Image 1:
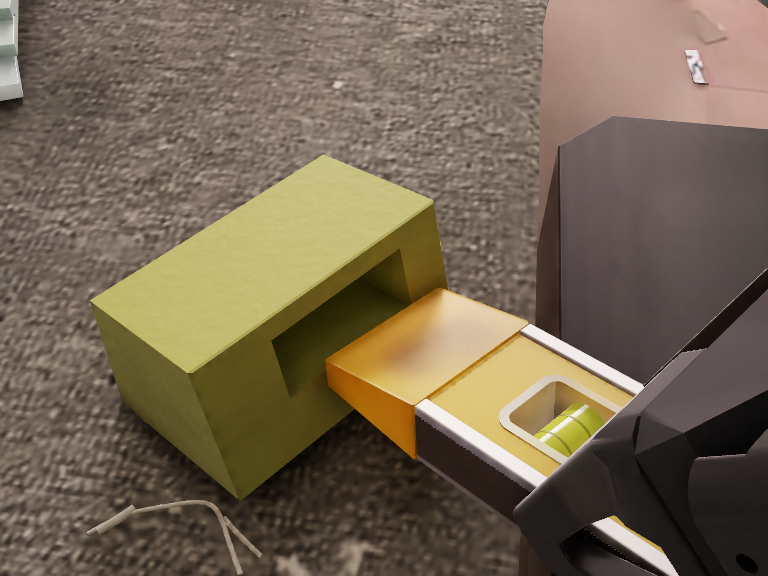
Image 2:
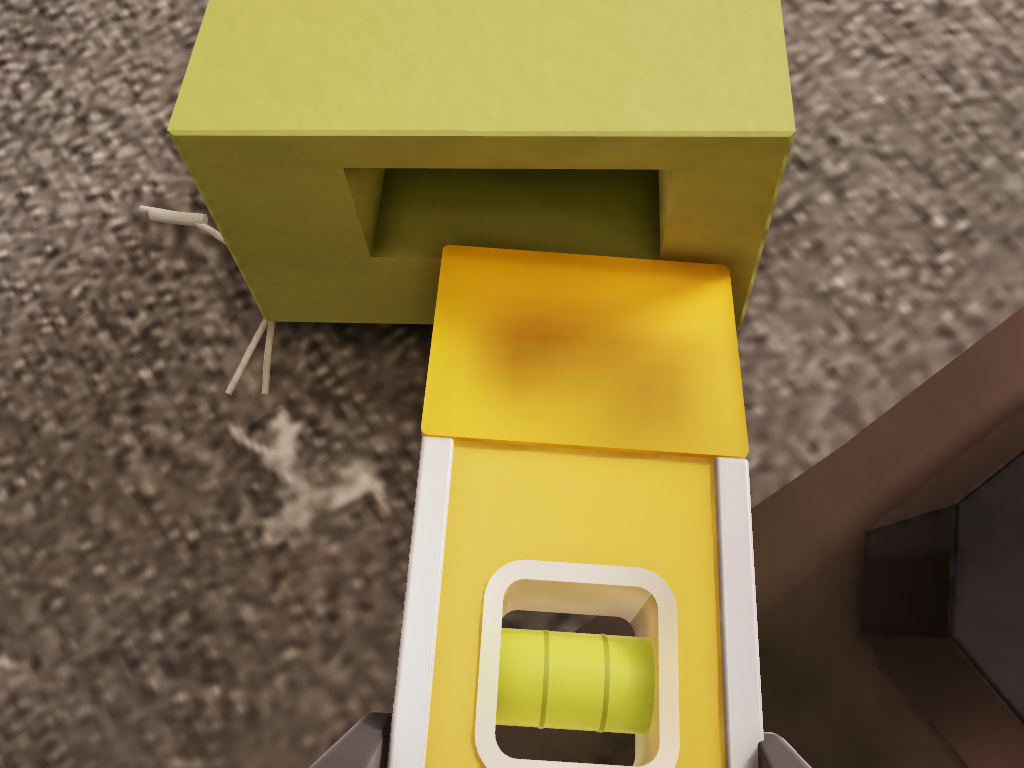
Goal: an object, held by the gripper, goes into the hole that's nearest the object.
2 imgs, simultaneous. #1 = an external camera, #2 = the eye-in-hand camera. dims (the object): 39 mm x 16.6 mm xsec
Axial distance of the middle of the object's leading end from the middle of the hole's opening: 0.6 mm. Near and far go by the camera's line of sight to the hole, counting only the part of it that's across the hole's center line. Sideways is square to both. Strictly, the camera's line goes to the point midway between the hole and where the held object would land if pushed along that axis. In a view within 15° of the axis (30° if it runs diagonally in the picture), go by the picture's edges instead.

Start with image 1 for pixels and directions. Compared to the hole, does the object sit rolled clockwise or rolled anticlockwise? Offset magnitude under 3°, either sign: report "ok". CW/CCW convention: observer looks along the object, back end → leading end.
clockwise

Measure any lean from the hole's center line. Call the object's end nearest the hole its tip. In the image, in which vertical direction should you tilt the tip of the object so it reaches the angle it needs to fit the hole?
Down

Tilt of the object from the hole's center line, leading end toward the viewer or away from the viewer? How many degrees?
toward, 3°

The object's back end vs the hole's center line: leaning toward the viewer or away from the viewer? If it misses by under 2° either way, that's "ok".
away

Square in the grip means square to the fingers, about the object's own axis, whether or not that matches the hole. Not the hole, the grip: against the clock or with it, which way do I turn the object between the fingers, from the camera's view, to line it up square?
against

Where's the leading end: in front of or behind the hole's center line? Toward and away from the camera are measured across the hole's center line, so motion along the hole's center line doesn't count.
behind

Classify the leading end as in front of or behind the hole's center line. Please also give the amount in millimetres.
behind, 14.2 mm
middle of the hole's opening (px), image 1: (345, 321)
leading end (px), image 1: (384, 333)
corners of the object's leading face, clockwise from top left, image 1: (323, 359), (438, 286), (439, 311), (326, 385)
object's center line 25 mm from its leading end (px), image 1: (458, 379)
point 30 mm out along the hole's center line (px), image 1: (436, 373)
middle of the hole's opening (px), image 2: (509, 216)
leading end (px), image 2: (583, 269)
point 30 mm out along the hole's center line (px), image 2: (493, 419)
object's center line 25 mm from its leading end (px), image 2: (578, 434)
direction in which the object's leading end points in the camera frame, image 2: [0.06, -0.90, 0.44]
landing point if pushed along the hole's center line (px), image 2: (583, 266)
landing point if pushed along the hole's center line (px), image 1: (382, 333)

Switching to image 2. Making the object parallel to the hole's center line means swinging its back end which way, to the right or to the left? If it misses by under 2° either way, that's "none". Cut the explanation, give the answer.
none

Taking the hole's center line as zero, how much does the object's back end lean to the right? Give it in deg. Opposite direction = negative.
0
